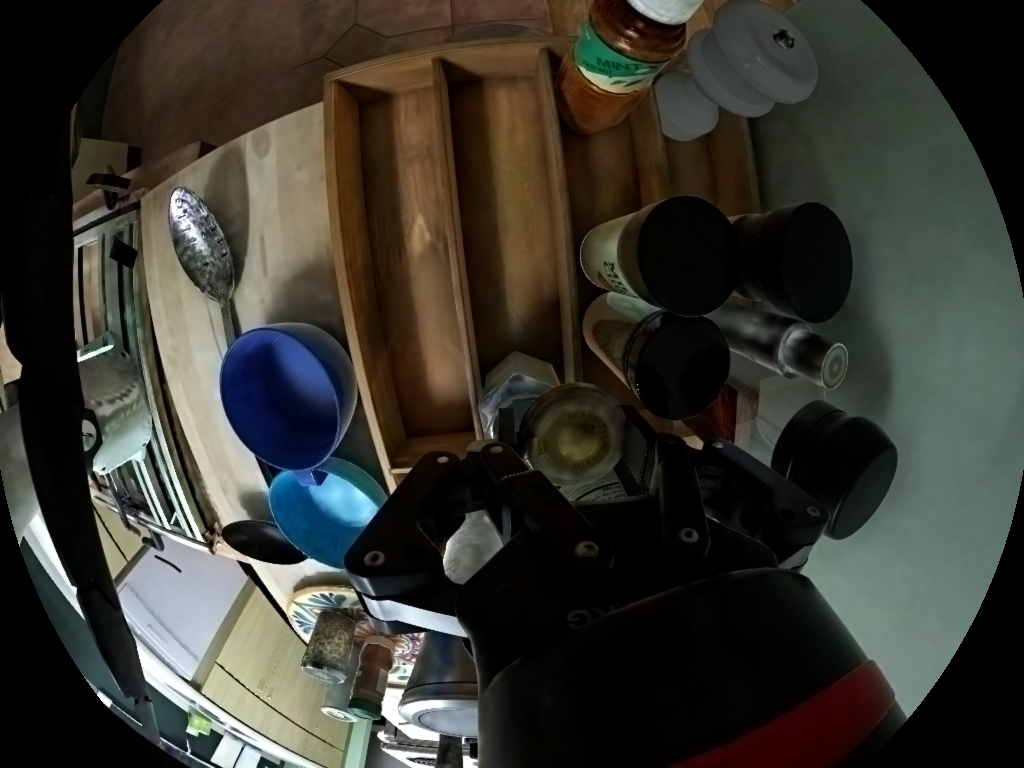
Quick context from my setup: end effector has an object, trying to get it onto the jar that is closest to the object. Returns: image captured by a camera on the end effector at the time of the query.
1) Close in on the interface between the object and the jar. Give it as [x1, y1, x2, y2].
[390, 300, 670, 580]
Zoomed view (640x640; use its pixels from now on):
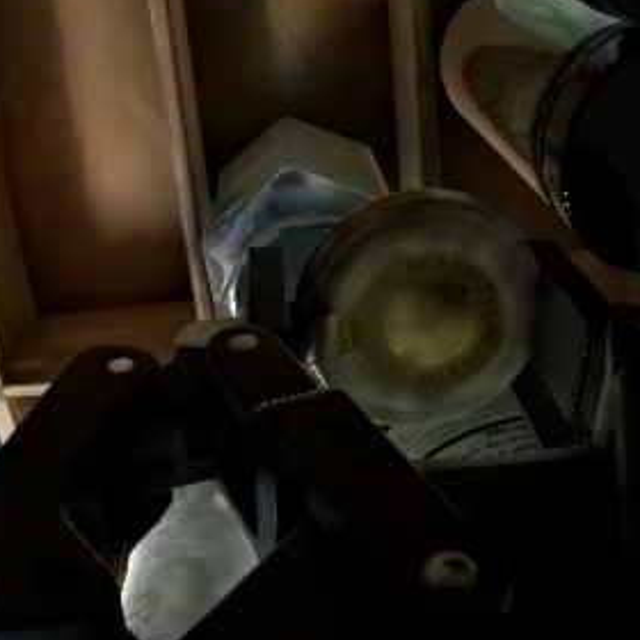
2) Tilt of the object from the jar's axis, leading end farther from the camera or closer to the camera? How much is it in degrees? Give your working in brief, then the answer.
If it were straight, the object would be seen about 30° from end-on
It's seen about 27° from end-on
Its tail end leans 30 - 27 = 3° closer to the camera, so its leading end points farther from the camera
Final answer: Farther, 3°
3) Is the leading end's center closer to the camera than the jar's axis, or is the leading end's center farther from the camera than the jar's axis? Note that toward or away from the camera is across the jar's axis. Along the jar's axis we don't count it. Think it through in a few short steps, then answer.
Leading end at (418, 308), jar at (316, 312)
Gap along the axis ≈ 20.2 mm
Pushed straight on, it lands at (401, 266)
Its miss has a component of 21.3 px closer to the camera
Scale that way ≈ 3.97 px/mm
Offset = 21.3 / 3.97 = 5.4 mm
Final answer: Closer
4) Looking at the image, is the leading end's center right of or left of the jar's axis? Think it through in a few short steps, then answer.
Leading end at (418, 308), jar at (316, 312)
Gap along the axis ≈ 20.2 mm
Pushed straight on, it lands at (401, 266)
Its miss has a component of 94.6 px right
Scale that way ≈ 4.48 px/mm
Offset = 94.6 / 4.48 = 21.1 mm
Final answer: Right
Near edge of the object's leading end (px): (389, 192)
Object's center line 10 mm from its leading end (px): (429, 329)
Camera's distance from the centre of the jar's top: 18.5 cm
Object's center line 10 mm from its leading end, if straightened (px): (428, 332)
